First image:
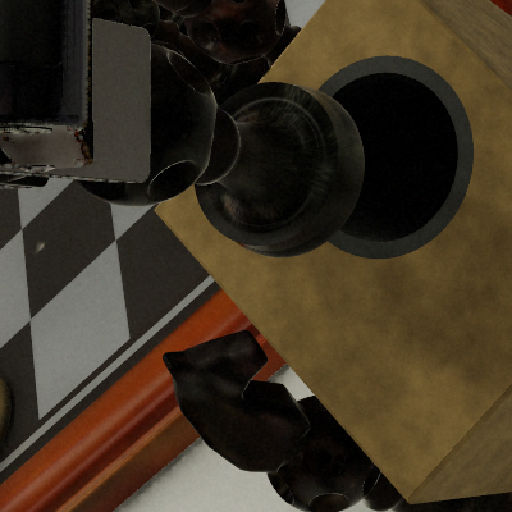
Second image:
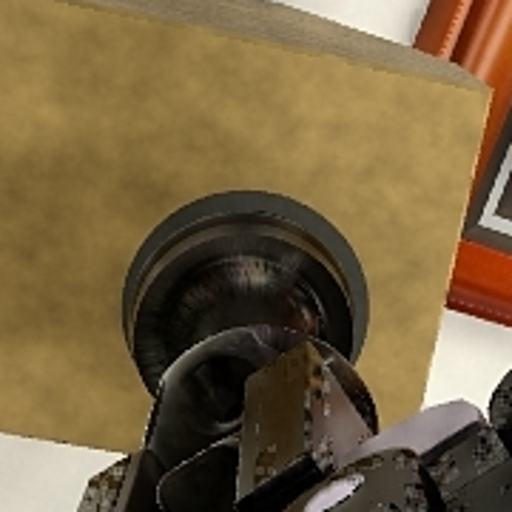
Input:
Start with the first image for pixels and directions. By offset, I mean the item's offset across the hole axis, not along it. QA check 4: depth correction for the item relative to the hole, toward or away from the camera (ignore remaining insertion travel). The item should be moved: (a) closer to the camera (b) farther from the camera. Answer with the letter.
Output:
a
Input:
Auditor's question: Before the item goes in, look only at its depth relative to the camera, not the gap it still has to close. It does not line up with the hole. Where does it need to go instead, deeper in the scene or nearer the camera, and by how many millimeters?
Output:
Nearer the camera, 2.0 mm
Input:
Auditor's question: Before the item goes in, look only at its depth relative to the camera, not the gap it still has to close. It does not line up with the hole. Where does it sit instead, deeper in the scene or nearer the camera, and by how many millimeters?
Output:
Deeper in the scene, 2.0 mm
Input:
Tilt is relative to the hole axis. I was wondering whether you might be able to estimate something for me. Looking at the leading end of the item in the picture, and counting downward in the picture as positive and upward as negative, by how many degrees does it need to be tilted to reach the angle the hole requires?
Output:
-5°
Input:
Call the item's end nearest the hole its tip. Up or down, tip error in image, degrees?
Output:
Down 5°
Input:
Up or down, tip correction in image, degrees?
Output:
Up 5°
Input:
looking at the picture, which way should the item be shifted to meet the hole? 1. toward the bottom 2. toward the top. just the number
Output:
2
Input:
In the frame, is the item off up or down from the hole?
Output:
down
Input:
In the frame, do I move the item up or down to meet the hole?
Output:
up
